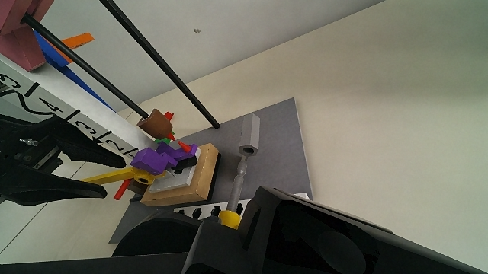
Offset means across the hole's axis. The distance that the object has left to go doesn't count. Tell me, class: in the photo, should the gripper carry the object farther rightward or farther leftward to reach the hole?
It should carry it farther rightward.
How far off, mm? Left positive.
2.9 mm
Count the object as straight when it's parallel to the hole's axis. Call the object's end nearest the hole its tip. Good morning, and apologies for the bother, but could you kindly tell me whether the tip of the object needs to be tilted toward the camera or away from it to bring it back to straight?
Toward
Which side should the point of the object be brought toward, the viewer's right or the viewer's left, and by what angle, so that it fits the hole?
The viewer's left, 6°
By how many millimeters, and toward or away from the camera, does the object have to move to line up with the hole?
2.7 mm toward the camera.
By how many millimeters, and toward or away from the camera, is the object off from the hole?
2.7 mm away from the camera.
